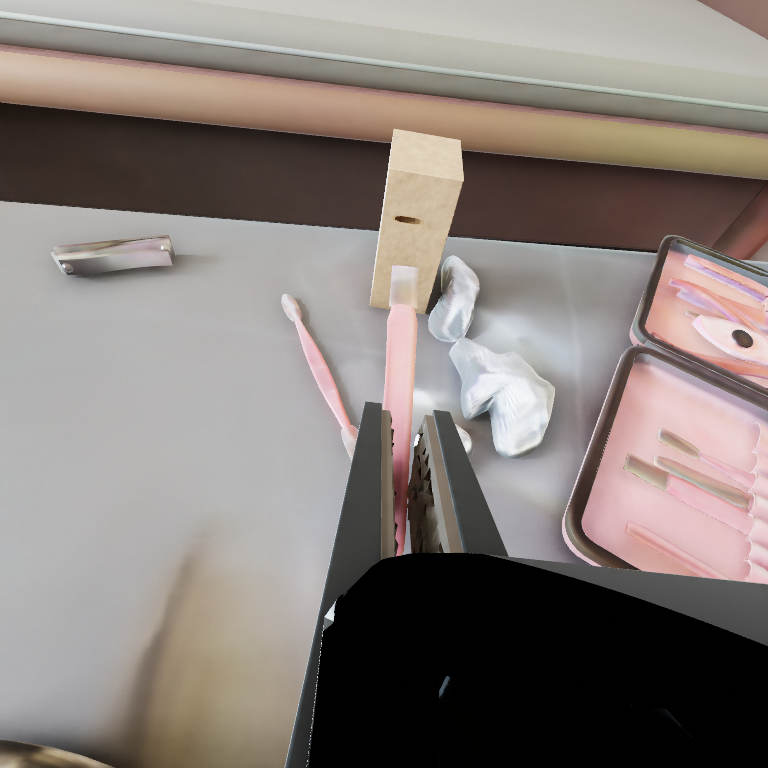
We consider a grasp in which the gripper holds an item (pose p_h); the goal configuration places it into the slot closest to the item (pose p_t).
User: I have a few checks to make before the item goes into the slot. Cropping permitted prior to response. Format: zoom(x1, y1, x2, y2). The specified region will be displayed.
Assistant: zoom(290, 150, 510, 370)
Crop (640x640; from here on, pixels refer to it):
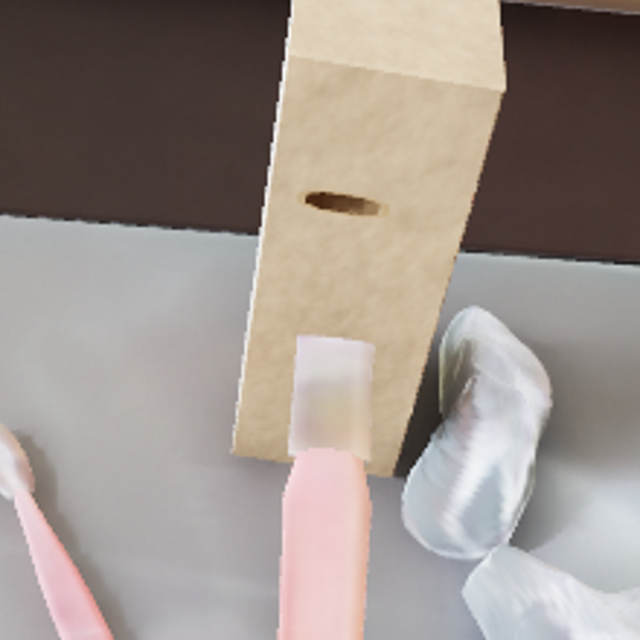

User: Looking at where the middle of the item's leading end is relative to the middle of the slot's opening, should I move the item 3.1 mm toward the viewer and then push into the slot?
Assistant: Not yet. That move goes the wrong way. Swing the item's rear end 15° toward the viewer, pivoting on its leading end. Shift the item 3.1 mm away from the viewer. Then slide it straight in.
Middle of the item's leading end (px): (335, 342)
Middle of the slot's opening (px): (343, 203)
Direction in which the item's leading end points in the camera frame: [0.06, -0.93, 0.37]
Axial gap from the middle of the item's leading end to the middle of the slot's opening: 31.4 mm
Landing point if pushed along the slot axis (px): (344, 181)
